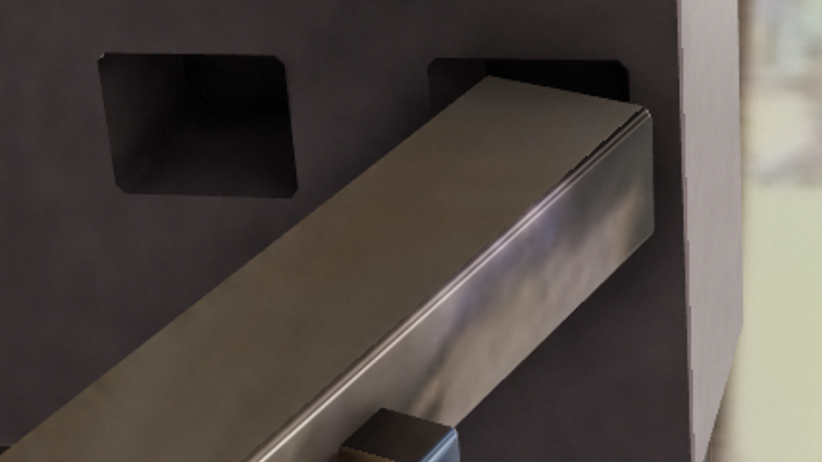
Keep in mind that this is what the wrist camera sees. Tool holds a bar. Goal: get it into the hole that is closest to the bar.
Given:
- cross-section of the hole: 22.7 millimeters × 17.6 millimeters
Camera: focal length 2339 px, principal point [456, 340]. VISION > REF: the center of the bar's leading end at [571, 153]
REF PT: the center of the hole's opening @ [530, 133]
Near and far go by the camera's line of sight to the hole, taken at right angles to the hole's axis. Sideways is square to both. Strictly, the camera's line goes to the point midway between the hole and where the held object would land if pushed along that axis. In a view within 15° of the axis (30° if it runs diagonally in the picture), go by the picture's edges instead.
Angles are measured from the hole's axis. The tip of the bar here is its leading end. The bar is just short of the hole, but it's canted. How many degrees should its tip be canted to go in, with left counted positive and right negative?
+13°
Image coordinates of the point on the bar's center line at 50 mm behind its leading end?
[320, 371]
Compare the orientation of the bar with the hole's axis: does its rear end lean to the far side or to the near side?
far side
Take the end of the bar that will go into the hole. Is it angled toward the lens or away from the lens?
Toward the lens
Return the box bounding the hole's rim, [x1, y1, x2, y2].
[426, 57, 634, 209]
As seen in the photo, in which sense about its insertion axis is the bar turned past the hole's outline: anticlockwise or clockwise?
clockwise
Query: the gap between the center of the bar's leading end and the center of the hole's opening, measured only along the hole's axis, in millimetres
4 mm
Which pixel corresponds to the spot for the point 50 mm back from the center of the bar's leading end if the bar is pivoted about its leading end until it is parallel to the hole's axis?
[465, 362]
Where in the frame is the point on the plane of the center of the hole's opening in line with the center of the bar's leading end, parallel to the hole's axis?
[577, 140]
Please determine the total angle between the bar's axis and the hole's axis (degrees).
18°
